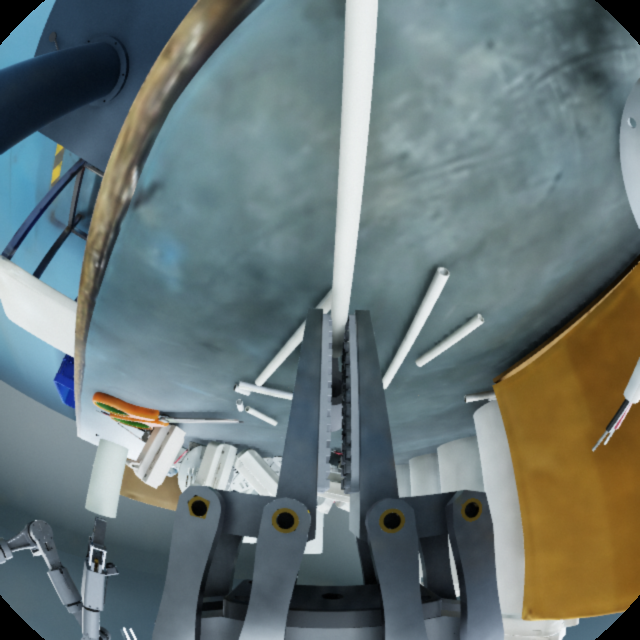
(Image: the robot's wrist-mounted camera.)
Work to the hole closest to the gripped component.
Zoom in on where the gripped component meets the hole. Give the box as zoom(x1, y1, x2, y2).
zoom(280, 290, 410, 420)
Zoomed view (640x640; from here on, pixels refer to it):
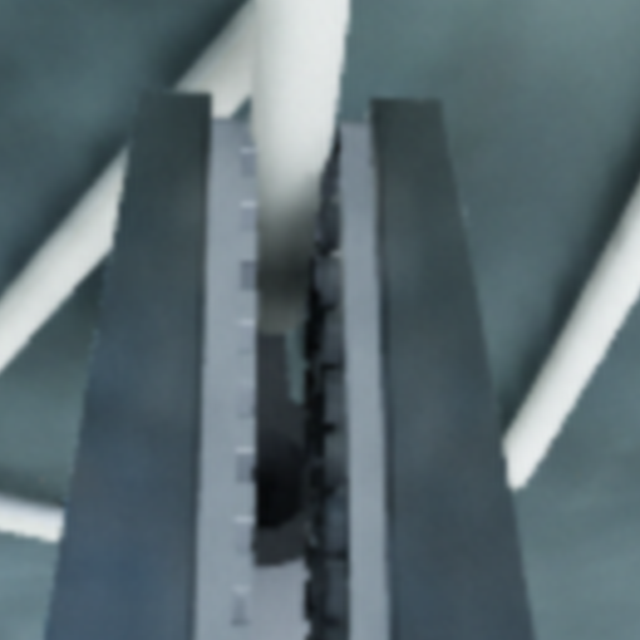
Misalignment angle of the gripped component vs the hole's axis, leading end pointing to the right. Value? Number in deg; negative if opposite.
-1
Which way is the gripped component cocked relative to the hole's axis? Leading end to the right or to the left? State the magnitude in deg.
1 degree left
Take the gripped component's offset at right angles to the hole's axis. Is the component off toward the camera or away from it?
away
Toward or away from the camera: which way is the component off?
Away from the camera
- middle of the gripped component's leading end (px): (273, 305)
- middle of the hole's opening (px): (260, 479)
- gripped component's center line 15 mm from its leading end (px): (285, 186)
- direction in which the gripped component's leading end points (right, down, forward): [-0.01, 0.62, 0.78]
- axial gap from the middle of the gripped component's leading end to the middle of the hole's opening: 24 mm
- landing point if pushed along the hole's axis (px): (264, 443)
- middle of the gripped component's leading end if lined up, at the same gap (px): (268, 345)
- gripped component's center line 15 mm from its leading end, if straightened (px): (280, 188)
